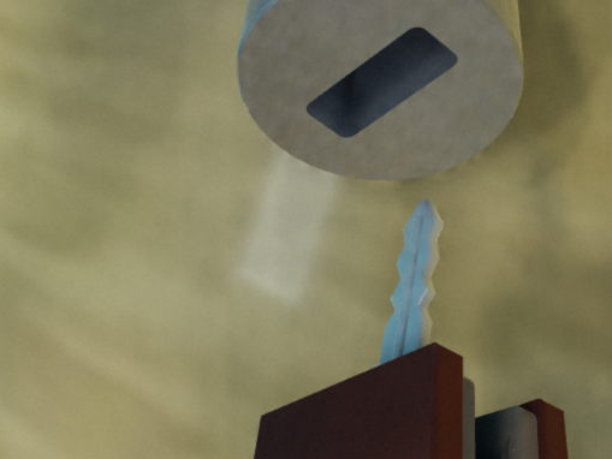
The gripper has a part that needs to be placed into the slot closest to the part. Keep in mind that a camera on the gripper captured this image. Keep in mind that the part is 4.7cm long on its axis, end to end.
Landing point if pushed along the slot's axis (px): (427,144)
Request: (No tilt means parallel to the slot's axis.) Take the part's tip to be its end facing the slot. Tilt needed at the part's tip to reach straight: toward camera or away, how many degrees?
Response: Away, 13.2°
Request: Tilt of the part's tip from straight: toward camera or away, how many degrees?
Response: Toward, 13.2°
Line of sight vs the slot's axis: 42.5°
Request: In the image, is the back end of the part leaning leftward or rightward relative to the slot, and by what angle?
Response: Leftward, 7.2°
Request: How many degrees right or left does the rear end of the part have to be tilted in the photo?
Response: 7.2° right.
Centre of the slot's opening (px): (380,85)
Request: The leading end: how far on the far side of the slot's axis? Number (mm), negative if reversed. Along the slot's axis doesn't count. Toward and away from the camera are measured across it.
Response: 8.8
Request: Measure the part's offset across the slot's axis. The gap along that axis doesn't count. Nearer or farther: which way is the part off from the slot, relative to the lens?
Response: Farther
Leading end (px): (427,201)
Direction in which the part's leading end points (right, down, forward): [0.13, -0.85, 0.52]
